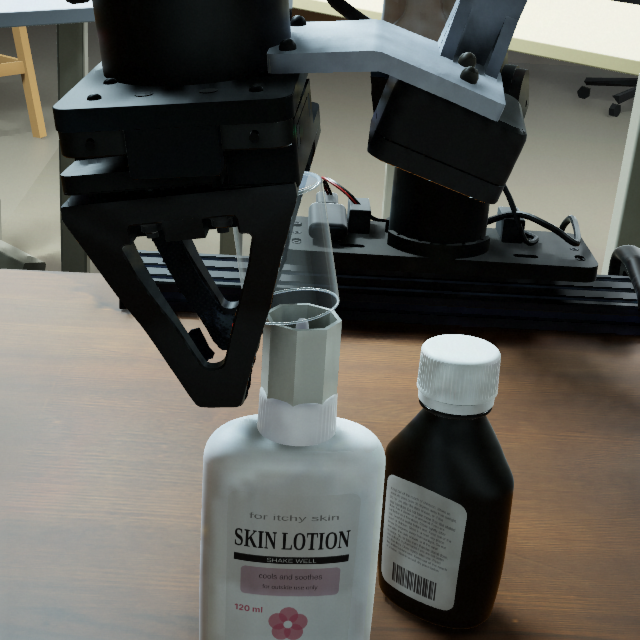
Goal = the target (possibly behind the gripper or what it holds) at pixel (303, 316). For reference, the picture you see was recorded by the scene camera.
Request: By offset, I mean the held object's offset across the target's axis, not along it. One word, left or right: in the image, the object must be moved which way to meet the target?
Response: right

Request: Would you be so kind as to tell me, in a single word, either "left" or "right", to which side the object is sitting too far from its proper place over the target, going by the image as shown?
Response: left

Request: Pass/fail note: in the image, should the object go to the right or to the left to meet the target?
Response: To the right

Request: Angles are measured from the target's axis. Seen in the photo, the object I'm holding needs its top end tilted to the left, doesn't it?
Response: No

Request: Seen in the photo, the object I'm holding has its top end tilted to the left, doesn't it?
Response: Yes

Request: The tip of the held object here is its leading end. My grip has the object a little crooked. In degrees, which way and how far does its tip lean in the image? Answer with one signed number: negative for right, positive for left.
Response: -10.4°
